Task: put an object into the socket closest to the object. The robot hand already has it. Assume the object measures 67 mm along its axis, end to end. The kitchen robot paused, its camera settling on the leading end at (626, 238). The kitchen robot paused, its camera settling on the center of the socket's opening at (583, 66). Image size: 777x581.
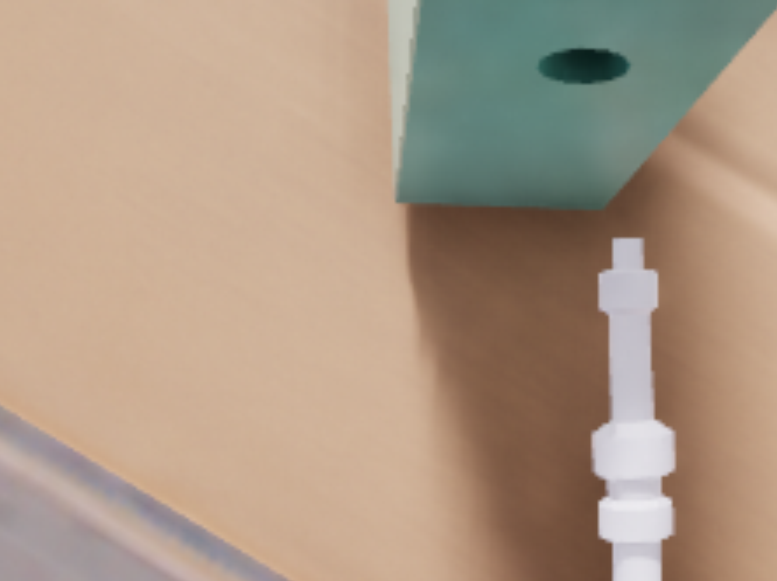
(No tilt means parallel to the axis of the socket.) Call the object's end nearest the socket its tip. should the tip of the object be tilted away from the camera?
yes

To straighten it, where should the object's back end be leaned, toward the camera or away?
It should be leaned toward the camera.

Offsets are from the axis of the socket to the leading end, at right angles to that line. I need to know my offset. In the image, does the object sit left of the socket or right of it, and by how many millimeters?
Right of it, 3 mm

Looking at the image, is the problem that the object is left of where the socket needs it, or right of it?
It's right of it.

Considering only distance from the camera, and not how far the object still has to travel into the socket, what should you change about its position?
Move it closer to the camera

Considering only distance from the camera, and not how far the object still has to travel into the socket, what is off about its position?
It is too far from the camera
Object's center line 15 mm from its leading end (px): (633, 439)

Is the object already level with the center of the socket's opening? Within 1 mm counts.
No
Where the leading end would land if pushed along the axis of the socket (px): (622, 78)
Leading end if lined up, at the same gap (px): (588, 232)
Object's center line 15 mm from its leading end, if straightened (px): (632, 441)
